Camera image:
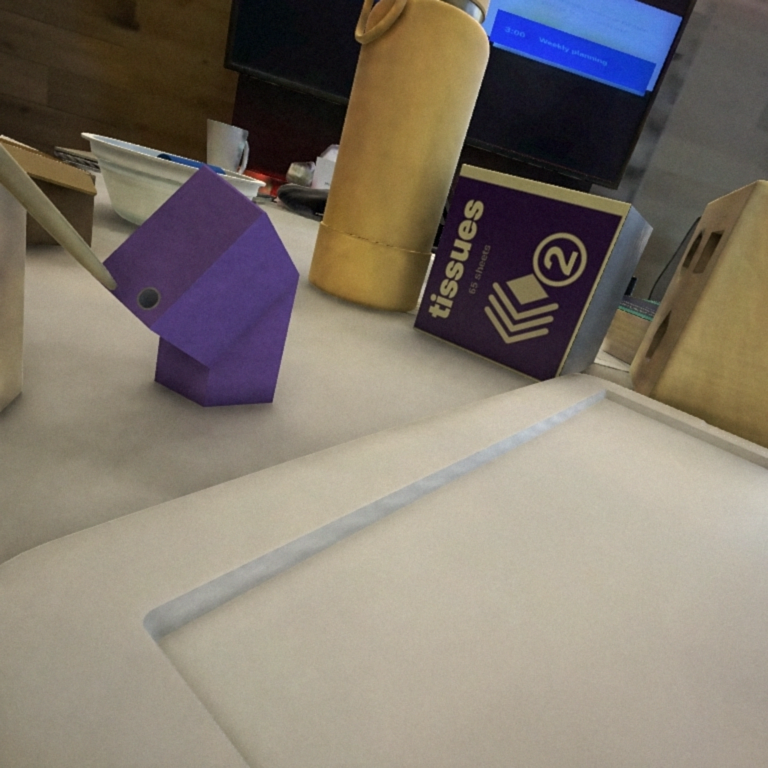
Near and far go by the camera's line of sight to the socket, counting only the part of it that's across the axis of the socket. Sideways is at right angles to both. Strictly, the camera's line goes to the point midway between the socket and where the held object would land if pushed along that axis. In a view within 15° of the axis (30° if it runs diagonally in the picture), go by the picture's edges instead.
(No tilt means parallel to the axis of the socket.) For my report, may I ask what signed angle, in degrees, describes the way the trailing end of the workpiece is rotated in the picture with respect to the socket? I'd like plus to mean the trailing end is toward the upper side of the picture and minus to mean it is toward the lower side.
+7.1°
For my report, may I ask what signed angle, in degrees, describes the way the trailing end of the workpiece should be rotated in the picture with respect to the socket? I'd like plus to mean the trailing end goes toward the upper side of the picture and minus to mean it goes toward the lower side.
-7.1°
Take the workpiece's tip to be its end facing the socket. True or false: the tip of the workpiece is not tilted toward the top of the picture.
True
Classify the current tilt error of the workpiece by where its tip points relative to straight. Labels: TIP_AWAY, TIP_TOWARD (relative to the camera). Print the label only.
TIP_AWAY
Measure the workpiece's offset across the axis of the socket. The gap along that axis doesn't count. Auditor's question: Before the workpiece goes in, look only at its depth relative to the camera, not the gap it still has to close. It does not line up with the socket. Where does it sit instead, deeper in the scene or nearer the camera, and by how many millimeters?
Deeper in the scene, 9.0 mm
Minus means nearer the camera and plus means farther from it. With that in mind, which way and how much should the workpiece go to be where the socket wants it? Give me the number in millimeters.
-9.0 mm
